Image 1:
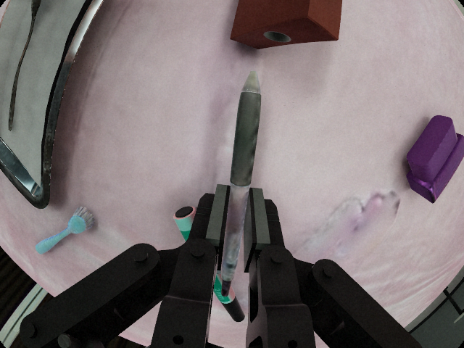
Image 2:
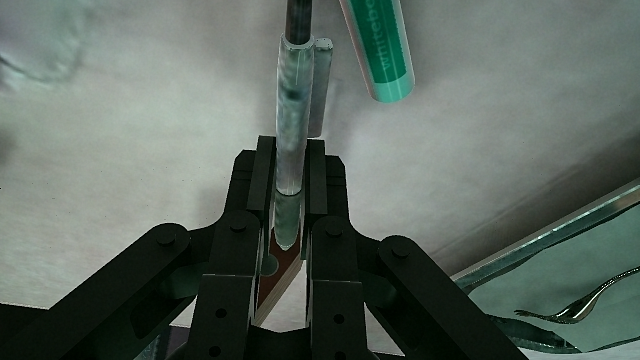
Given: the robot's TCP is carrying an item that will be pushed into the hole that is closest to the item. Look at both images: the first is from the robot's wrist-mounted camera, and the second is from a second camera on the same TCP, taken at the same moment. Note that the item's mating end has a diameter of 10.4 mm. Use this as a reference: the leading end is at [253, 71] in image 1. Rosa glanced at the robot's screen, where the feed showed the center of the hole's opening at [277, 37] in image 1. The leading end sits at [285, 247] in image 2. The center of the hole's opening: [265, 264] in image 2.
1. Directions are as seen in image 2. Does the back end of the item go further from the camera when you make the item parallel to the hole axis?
Yes
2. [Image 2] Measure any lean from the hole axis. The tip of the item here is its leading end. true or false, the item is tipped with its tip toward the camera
false
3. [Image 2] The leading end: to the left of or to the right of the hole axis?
Right
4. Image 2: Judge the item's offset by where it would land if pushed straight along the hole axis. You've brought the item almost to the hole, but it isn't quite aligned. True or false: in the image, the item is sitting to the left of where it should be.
False
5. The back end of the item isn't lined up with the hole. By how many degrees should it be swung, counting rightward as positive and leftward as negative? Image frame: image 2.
+5°
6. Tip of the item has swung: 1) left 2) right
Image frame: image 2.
2
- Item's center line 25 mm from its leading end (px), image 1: [247, 125]
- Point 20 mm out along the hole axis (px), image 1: [269, 76]
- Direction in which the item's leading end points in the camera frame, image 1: [0.10, -0.94, -0.33]
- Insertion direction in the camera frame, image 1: [0.19, -0.92, -0.35]
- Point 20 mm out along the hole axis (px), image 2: [269, 246]
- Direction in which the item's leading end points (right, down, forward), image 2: [-0.08, 0.56, 0.83]
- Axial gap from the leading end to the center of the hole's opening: 19 mm
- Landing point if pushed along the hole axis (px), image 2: [280, 265]
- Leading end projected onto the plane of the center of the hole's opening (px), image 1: [261, 33]
